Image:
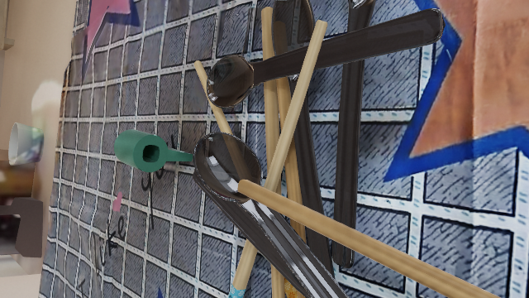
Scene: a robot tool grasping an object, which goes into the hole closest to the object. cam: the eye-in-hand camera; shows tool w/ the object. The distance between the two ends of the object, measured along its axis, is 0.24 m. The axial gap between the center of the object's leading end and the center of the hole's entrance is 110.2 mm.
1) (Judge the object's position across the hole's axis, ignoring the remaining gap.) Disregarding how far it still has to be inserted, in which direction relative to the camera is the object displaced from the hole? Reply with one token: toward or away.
away

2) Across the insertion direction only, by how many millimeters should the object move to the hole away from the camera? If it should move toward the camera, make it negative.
-2.7 mm

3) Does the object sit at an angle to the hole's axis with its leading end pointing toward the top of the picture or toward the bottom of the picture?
up

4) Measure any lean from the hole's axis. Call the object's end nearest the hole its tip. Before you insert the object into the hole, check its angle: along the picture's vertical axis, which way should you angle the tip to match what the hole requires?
Down

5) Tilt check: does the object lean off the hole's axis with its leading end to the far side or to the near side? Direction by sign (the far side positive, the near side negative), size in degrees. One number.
1

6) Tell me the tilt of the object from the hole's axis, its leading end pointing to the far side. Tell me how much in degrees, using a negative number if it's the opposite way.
1

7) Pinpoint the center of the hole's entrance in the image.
[151, 153]

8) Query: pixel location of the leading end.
[242, 185]

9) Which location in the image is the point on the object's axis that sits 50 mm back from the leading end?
[301, 214]

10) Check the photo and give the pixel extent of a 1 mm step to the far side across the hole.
1.3

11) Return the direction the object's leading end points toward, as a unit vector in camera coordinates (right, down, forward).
[-0.57, -0.20, 0.80]

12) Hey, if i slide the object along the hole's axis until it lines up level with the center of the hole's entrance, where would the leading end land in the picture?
[154, 155]

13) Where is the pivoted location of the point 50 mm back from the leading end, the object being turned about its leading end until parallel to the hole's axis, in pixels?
[306, 207]

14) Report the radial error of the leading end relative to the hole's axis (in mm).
2.7 mm
